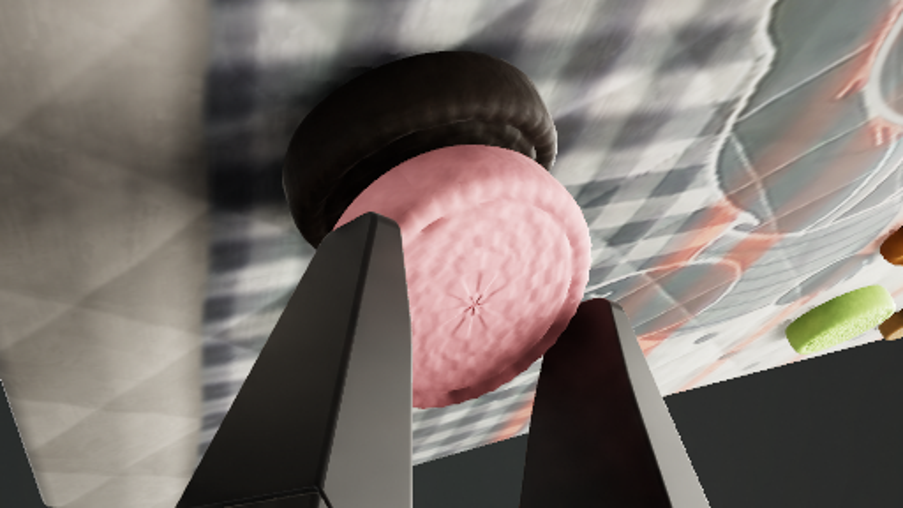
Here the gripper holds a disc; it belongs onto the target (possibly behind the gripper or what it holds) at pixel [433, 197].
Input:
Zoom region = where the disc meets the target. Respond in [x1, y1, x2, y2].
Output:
[150, 0, 630, 480]
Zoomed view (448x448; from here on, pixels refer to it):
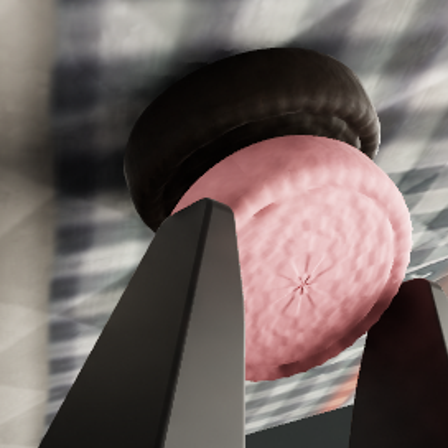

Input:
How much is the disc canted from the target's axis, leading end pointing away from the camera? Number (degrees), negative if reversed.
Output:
23.1

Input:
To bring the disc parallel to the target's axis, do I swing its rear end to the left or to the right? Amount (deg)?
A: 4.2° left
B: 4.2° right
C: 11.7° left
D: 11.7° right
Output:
C

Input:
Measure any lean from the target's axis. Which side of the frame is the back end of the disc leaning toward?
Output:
Right

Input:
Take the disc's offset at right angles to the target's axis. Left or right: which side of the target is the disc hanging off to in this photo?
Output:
left

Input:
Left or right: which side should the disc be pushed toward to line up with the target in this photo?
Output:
right
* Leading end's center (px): (274, 247)
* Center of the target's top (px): (265, 184)
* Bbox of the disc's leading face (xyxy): [151, 131, 383, 346]
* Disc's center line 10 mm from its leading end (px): (302, 284)
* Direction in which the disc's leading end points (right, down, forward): [-0.42, -0.53, 0.73]
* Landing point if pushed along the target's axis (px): (252, 188)
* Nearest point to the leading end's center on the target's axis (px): (287, 242)
